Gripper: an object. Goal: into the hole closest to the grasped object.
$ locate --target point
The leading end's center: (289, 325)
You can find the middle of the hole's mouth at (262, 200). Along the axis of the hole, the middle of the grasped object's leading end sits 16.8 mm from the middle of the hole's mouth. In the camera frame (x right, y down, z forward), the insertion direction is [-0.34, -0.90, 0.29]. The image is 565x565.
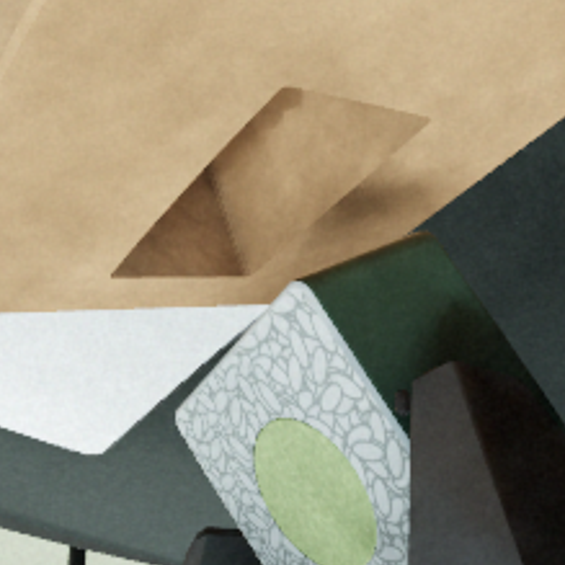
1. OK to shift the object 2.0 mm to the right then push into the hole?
No. Tilt the object's back end 13° to the left and 7° nearer to the camera, pivoting on its leading end. Roll it 9° clockwise, as seen from its back end. Then make that move, and slide it straight in.

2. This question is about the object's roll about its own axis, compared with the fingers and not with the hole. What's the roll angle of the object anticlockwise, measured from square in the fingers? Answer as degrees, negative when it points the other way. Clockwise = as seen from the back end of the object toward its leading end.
10
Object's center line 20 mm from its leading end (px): (380, 469)
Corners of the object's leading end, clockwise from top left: (294, 273), (430, 221), (285, 360), (169, 415)
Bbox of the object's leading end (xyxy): [169, 221, 430, 415]
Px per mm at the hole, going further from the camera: 3.6
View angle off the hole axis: 63°
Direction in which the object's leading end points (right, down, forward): [-0.54, -0.83, 0.15]
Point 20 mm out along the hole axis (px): (313, 344)
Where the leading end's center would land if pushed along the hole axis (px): (247, 205)
